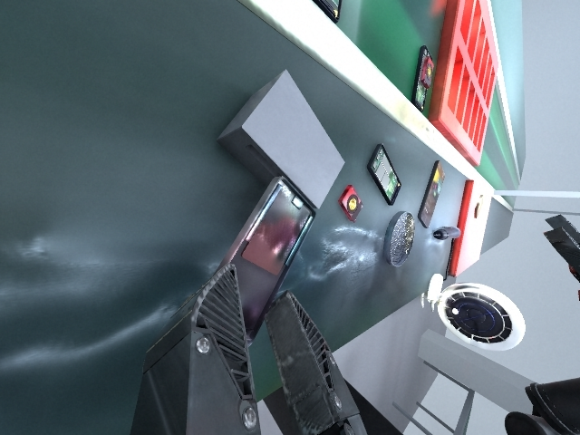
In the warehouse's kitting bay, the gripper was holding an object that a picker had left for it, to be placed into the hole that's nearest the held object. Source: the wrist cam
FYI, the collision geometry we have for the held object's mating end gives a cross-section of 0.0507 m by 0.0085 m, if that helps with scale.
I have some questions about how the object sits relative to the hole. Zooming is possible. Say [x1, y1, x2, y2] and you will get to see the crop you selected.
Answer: [150, 70, 400, 320]
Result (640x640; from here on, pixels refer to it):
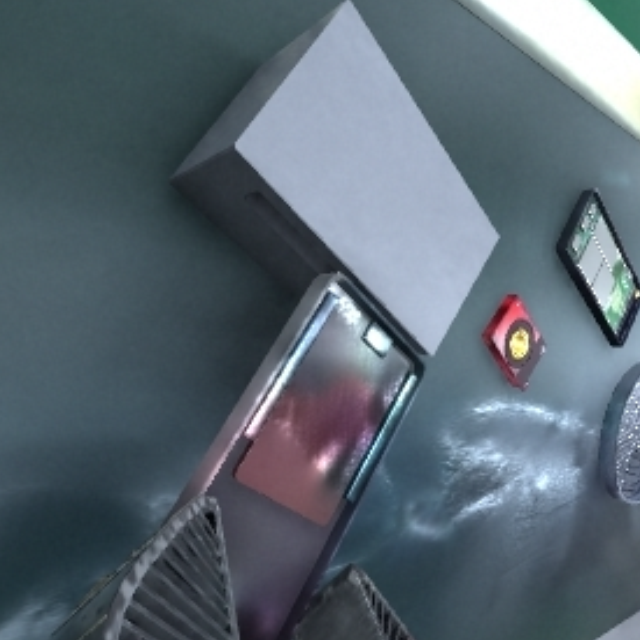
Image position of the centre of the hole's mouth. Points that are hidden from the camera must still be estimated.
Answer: [313, 258]
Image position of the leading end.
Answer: [380, 320]
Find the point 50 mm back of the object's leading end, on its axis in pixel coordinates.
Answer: [298, 465]
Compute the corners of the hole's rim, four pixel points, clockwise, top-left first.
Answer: [241, 196], [258, 190], [375, 311], [355, 310]
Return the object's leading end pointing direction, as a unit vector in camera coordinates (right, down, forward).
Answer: [0.47, -0.84, 0.27]
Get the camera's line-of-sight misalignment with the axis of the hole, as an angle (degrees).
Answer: 67 degrees
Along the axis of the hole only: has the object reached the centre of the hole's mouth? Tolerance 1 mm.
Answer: No
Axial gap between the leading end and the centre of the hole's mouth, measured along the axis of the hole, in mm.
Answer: 6.4 mm
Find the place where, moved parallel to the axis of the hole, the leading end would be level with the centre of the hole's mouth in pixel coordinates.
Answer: [390, 304]
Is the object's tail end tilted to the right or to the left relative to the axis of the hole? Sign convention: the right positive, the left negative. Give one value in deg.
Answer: +1
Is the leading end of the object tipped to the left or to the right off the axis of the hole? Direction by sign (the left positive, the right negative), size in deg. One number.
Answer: +1
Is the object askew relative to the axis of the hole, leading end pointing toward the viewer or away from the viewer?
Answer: Away
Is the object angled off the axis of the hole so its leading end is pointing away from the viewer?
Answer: Yes
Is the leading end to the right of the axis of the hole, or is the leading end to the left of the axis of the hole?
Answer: Right
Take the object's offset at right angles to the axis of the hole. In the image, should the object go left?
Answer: Yes
